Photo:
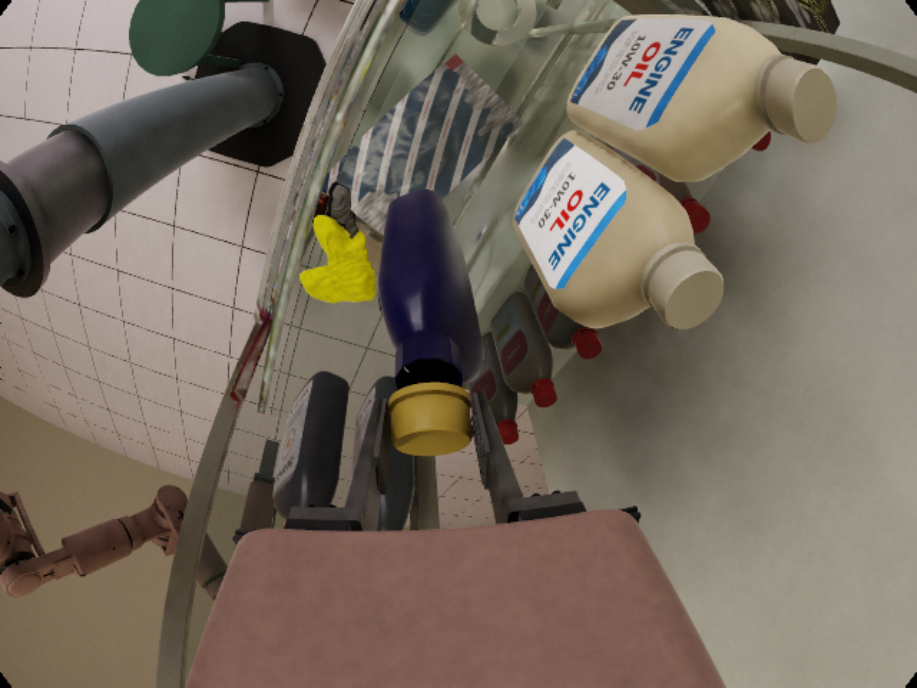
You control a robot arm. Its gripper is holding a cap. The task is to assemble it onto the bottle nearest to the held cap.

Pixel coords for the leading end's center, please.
(429,402)
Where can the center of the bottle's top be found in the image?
(429,382)
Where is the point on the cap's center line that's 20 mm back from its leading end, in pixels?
(431,435)
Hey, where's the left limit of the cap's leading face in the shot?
(388,404)
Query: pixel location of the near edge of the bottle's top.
(427,357)
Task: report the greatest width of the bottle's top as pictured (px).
68 px
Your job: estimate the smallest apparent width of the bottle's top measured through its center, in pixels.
45 px
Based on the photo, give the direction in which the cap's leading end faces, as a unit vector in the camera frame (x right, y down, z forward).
[-0.09, -0.82, 0.56]
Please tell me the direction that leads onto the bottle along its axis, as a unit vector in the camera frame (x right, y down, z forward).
[-0.09, -0.67, 0.74]
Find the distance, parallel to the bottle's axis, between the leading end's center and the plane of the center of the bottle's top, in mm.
15 mm
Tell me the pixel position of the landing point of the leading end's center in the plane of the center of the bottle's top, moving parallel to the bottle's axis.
(428,382)
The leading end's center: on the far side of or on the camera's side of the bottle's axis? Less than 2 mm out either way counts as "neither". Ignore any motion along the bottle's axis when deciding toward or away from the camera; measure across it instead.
neither
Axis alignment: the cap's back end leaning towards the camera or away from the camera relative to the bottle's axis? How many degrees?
away, 13°
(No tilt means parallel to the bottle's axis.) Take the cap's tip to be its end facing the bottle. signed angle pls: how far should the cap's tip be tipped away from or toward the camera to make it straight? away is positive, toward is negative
+13°
